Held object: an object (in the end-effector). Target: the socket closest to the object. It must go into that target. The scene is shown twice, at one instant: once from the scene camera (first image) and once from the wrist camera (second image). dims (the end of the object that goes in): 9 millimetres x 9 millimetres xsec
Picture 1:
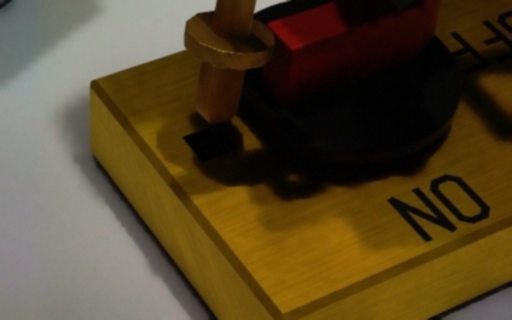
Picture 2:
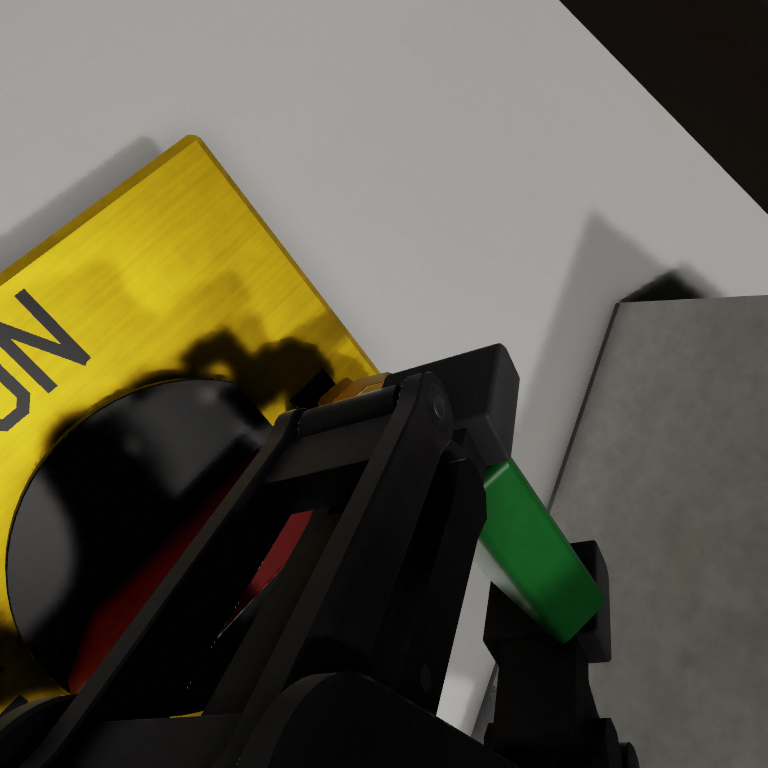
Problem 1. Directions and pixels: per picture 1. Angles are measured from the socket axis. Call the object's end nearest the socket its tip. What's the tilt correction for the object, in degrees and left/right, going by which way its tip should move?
6° right
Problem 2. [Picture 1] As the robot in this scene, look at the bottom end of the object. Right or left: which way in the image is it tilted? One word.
left
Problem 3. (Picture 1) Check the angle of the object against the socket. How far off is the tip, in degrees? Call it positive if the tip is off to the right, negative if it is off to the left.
-6°
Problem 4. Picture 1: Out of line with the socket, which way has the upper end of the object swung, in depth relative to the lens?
Away from the lens
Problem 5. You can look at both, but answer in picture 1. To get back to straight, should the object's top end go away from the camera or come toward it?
Toward
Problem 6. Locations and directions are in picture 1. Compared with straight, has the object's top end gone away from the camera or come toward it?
Away
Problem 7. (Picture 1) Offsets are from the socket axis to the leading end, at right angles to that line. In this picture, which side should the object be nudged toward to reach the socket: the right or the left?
It should be nudged toward the left.
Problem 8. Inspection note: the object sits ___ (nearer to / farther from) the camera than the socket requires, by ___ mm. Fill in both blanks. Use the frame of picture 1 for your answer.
Nearer to, 1.6 mm
